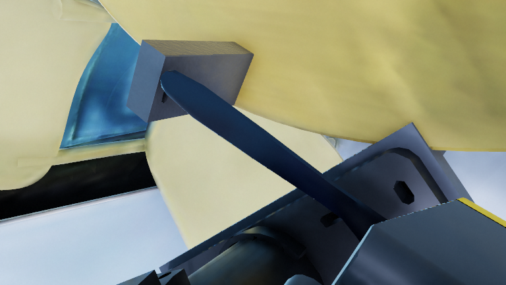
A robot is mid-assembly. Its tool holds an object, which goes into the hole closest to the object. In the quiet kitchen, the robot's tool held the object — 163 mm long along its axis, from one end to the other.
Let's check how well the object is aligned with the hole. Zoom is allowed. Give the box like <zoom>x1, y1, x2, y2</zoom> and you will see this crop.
<zoom>120, 30, 240, 150</zoom>
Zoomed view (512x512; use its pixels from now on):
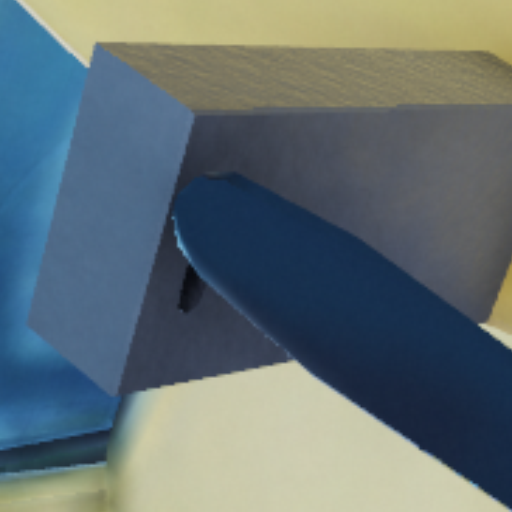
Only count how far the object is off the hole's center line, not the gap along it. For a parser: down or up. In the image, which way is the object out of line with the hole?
up
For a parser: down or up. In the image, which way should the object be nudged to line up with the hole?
down
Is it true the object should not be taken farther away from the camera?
No
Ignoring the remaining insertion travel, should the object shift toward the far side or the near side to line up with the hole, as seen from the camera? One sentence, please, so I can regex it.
It should shift toward the far side.
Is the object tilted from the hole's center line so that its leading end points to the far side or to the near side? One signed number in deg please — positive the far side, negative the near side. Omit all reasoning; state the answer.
0
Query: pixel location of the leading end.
(186, 201)
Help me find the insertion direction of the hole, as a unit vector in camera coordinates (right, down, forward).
[-0.74, -0.55, 0.39]
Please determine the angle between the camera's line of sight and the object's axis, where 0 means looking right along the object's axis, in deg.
51 degrees
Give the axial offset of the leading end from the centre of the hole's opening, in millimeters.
2 mm
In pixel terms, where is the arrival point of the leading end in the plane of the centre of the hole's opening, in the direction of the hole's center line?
(169, 189)
